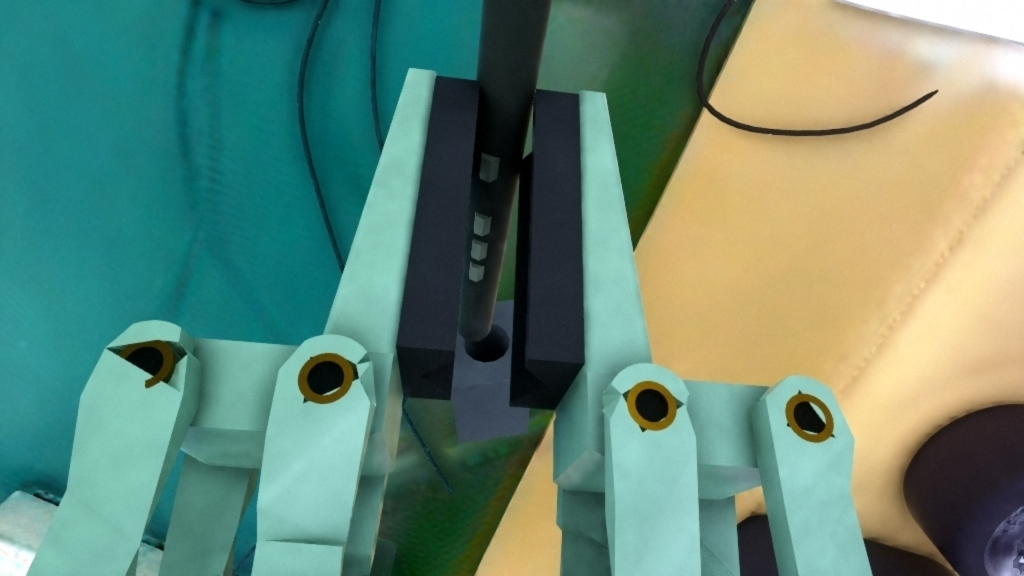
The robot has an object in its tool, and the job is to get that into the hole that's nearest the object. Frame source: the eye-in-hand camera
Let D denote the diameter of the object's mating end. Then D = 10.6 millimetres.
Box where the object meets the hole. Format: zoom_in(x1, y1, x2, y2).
zoom_in(370, 220, 560, 410)
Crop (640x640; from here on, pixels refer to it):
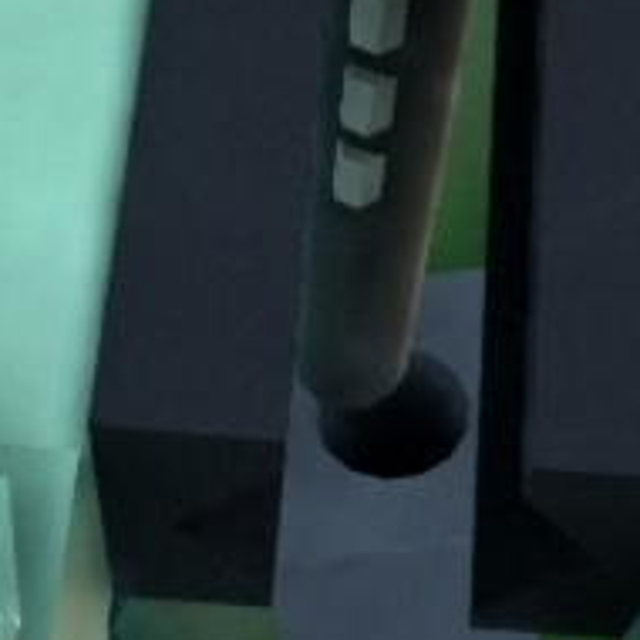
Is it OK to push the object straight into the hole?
No. Tilt the object's rear end 5° left and 6° away from the camera, pivoting on its leading end. Shift the object 4.0 mm right and 3.7 mm away from the camera. Then slide it straight in.
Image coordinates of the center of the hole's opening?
(392, 411)
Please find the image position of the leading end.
(348, 364)
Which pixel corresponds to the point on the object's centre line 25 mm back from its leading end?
(367, 221)
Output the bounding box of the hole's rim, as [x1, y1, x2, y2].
[314, 347, 469, 479]
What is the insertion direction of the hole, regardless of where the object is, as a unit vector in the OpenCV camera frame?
[-0.02, 0.61, 0.79]
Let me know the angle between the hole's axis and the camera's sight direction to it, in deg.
32
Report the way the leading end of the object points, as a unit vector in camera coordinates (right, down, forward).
[-0.12, 0.52, 0.84]
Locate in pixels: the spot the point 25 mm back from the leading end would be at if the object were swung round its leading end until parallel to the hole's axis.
(337, 193)
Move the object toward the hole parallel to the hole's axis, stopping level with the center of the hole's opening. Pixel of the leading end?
(353, 446)
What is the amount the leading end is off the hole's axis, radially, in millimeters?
5.5
